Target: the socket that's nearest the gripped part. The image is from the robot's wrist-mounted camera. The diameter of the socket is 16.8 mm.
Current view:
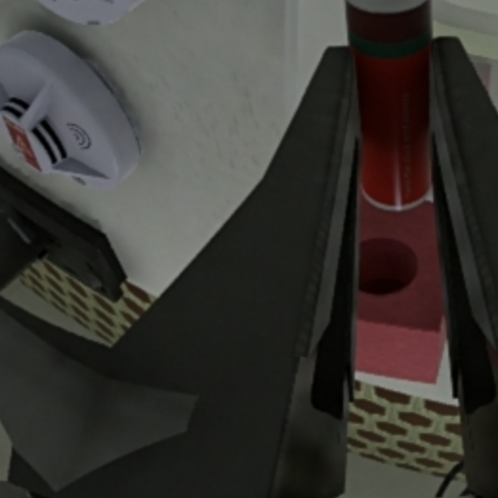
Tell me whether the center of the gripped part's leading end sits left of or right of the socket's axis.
right
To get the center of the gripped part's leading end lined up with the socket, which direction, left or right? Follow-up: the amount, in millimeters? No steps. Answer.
left, 4 mm
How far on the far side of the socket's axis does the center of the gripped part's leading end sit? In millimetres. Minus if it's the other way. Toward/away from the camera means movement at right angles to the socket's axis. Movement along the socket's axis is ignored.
+3
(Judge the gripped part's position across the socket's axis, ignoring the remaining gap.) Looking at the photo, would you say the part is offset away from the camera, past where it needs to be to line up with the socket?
Yes
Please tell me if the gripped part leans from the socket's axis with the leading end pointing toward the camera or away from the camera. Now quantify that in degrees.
away, 1 degree
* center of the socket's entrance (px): (380, 265)
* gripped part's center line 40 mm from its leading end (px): (390, 32)
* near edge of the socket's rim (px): (381, 295)
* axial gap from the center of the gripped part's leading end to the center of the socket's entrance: 27 mm
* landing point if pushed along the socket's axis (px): (399, 255)
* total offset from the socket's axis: 5 mm
